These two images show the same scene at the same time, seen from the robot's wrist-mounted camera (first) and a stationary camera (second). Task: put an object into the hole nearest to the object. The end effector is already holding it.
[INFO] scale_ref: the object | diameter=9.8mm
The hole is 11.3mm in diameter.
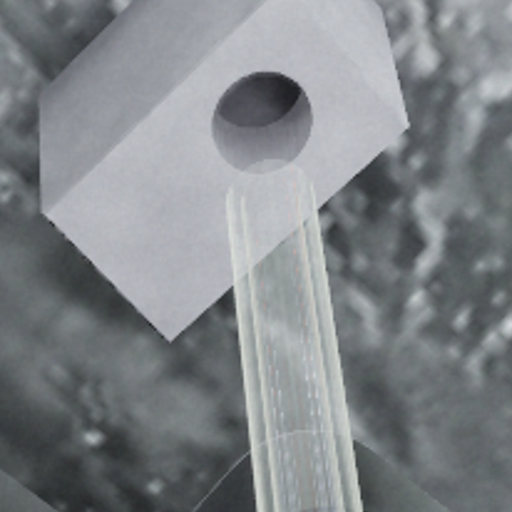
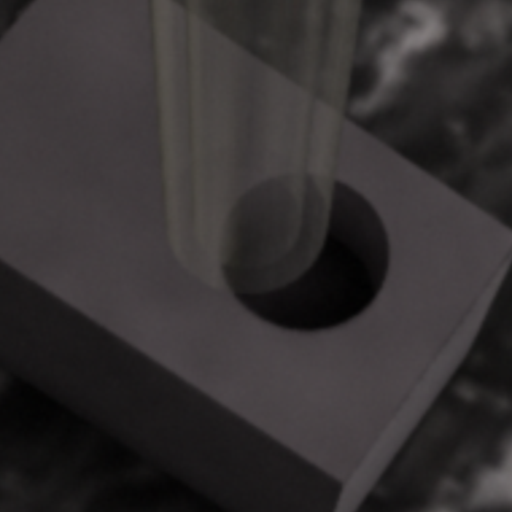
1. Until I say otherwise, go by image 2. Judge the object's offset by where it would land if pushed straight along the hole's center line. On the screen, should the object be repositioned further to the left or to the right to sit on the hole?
It should be repositioned further to the right.
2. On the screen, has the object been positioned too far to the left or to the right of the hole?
It has been positioned too far to the left.
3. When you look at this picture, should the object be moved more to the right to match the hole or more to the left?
right
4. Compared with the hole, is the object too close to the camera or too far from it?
Too close
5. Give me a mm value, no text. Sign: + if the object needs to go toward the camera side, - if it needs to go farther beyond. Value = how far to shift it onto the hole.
-2
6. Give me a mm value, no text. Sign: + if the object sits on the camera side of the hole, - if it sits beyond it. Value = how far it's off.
2
